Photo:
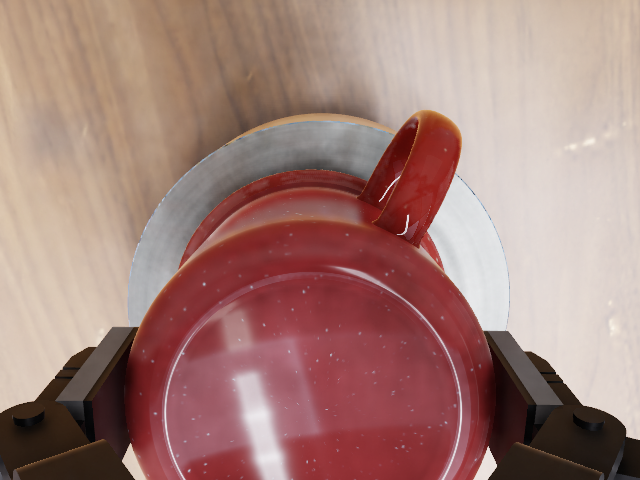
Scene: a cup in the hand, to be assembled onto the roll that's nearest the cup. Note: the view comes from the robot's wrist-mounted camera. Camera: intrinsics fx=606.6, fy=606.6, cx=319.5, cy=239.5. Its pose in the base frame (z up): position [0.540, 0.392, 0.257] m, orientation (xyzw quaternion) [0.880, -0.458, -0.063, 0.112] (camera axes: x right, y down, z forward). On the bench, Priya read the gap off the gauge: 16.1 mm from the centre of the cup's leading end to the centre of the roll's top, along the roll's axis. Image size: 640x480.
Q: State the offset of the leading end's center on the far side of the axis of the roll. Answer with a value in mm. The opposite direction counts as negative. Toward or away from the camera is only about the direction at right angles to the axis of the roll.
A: -10.5

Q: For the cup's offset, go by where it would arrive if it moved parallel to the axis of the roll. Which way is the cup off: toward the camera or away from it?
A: Toward the camera, 10.5 mm.

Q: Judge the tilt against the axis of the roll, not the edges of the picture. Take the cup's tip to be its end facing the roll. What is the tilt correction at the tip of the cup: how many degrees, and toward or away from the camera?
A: 4° toward the camera

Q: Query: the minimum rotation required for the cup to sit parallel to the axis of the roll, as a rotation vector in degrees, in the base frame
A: [2, -4, 0]

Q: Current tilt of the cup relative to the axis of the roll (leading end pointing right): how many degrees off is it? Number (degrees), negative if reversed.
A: -1

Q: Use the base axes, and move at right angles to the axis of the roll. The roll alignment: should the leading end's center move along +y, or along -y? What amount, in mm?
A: -y, 7.7 mm

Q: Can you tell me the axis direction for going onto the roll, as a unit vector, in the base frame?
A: [0.00, 0.00, -1.00]

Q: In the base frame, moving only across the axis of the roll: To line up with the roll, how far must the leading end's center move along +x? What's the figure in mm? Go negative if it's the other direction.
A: -7.6

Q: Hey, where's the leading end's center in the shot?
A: (311, 305)

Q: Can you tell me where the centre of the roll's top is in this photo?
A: (317, 317)

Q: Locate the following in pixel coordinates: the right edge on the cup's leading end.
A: (446, 311)

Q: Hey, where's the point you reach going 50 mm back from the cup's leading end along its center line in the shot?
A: (311, 362)

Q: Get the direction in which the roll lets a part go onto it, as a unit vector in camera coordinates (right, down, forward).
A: [0.01, -0.25, 0.97]

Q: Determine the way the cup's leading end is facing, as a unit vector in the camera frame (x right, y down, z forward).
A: [-0.01, -0.18, 0.98]

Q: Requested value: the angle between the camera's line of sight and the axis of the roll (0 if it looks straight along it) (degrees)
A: 22 degrees

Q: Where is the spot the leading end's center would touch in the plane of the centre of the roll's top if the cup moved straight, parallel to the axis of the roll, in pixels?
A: (312, 289)

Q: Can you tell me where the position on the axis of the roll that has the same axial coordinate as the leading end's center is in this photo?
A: (317, 335)
